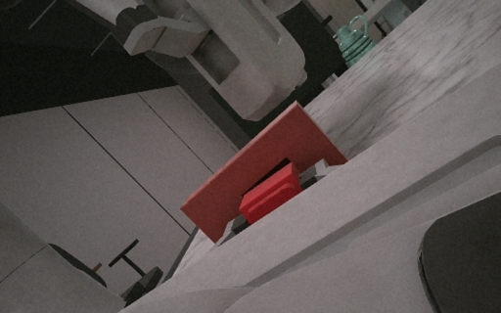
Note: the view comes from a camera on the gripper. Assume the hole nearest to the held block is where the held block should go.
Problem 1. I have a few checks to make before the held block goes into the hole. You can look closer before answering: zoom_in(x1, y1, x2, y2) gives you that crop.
zoom_in(200, 90, 390, 280)
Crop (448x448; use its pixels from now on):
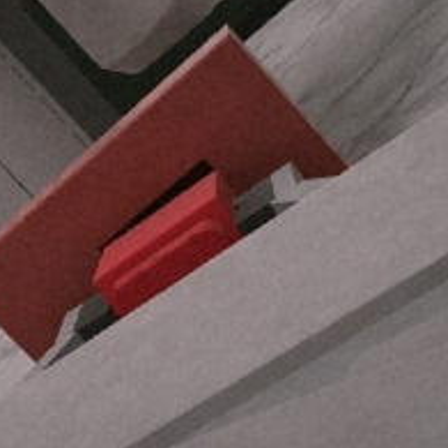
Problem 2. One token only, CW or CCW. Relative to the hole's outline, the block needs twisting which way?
CCW
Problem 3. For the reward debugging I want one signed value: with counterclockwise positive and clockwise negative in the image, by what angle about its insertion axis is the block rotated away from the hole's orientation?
-5°
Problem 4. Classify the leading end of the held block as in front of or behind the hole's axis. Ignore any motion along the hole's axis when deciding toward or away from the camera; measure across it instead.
behind
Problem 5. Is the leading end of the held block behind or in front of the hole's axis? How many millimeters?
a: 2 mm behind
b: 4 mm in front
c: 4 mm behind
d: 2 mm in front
a
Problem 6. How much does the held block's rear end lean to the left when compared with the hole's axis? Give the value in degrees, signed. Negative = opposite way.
1
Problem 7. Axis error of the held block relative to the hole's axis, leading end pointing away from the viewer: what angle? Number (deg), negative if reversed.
0
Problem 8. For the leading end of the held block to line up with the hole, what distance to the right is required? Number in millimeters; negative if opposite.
-1
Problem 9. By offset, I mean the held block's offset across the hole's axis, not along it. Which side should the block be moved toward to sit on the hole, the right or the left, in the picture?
left
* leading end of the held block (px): (201, 263)
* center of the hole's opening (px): (197, 255)
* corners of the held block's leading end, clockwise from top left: (104, 248), (216, 169), (301, 279), (187, 352)
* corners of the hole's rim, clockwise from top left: (97, 248), (203, 157), (300, 263), (191, 347)
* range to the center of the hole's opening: 18.0 cm
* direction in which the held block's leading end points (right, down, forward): [0.12, -0.26, 0.96]
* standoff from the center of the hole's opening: 1 mm
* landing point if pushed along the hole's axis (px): (201, 262)
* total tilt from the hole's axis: 1°
